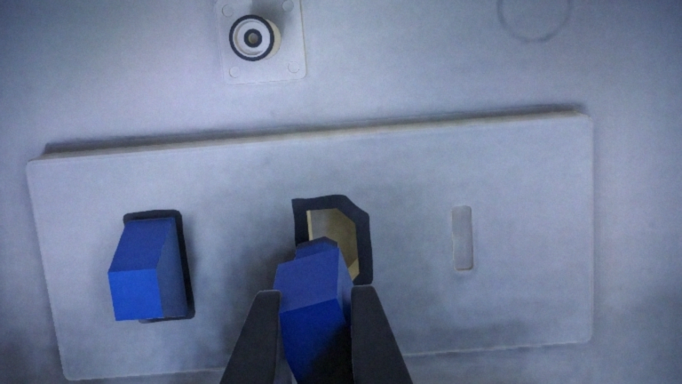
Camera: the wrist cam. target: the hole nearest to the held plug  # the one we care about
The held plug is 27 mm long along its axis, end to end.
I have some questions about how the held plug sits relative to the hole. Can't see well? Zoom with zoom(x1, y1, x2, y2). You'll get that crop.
zoom(220, 170, 430, 380)
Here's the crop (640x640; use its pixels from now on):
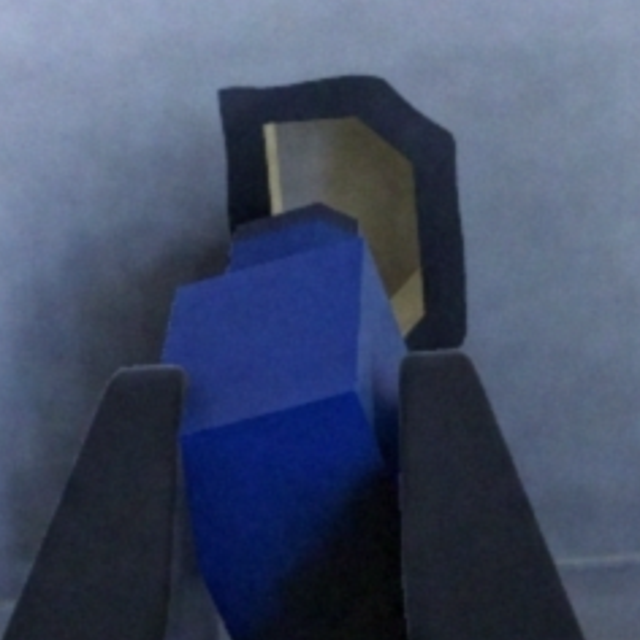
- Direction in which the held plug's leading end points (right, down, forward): [0.02, -0.42, 0.91]
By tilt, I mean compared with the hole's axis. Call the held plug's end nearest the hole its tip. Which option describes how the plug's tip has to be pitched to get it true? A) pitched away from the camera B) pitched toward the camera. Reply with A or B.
A
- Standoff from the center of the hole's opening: 5.2 mm
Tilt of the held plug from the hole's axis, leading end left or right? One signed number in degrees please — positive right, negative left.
1
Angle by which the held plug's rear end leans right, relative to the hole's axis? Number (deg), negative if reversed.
-1
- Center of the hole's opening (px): [342, 250]
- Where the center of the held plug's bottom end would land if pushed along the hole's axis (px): [333, 289]
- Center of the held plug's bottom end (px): [332, 314]
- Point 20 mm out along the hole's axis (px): [339, 352]
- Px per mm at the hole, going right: 14.5
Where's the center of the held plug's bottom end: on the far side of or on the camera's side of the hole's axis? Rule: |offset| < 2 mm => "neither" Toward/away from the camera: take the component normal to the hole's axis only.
Far side
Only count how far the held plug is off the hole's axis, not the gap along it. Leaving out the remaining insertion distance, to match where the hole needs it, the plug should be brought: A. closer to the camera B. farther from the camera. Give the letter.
A
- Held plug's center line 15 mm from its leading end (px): [322, 446]
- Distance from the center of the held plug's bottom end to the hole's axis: 2.9 mm
